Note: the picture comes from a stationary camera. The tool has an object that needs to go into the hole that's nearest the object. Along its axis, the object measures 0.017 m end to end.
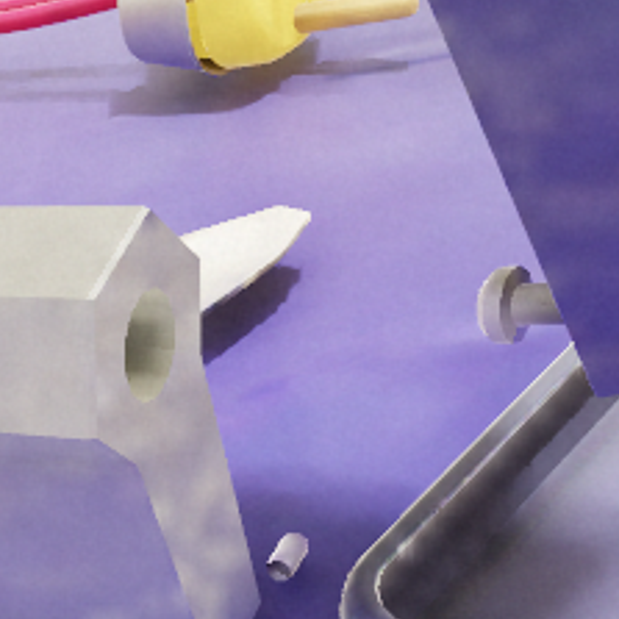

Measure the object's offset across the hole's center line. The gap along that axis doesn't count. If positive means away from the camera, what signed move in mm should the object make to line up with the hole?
+6.7 mm
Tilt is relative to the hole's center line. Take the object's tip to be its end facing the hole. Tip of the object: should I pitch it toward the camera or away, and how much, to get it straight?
Toward, 9°
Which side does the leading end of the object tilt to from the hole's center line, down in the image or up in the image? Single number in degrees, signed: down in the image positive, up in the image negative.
3
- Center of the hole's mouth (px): (150, 345)
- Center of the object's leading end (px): (488, 305)
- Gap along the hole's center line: 0.0283 m
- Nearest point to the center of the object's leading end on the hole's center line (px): (510, 361)
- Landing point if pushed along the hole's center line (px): (115, 295)
